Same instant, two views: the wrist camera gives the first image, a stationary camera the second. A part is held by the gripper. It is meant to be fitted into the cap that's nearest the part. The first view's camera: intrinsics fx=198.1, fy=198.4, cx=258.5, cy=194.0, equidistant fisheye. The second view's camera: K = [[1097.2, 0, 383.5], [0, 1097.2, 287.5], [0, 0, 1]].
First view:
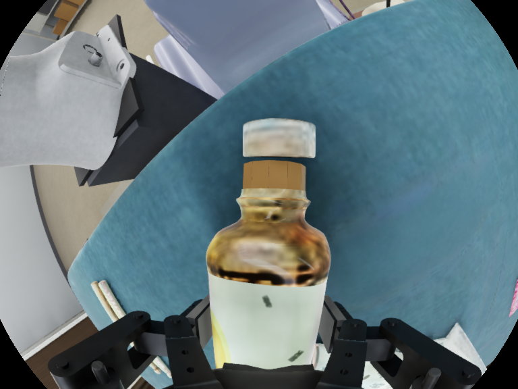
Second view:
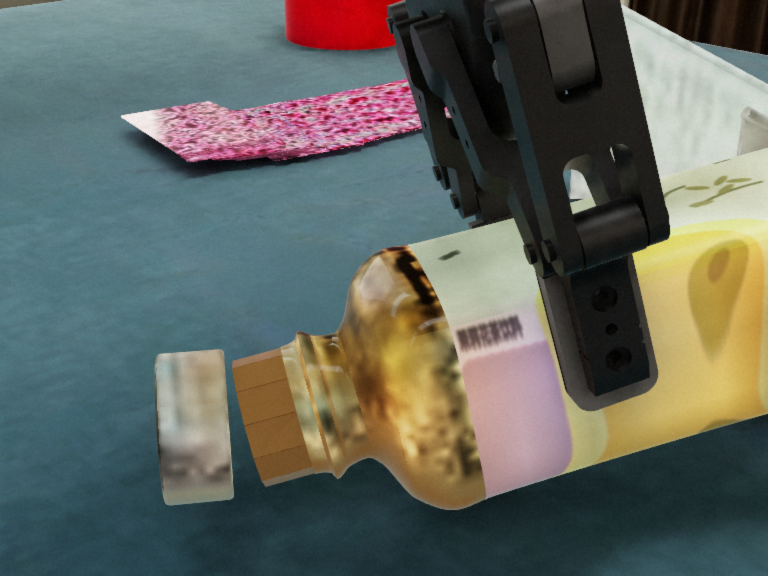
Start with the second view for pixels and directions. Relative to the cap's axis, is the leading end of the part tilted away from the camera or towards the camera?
Away
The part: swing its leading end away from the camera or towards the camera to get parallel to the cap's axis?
Towards
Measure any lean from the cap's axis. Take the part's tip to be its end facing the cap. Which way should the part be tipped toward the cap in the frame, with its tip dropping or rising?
rising
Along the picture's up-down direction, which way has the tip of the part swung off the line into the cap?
Downward
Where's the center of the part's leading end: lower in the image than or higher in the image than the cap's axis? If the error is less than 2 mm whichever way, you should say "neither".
neither
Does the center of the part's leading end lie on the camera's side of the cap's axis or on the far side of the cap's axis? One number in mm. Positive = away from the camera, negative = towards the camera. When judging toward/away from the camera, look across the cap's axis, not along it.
-3
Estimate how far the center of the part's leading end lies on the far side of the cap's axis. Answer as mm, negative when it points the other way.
-3
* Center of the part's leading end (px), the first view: (274, 166)
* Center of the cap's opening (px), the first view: (278, 156)
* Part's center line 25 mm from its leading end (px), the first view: (273, 210)
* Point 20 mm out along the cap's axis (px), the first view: (278, 192)
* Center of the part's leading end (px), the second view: (248, 423)
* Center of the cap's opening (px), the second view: (228, 423)
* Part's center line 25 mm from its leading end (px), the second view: (337, 398)
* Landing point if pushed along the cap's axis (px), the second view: (229, 425)
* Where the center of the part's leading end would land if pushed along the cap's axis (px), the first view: (274, 156)
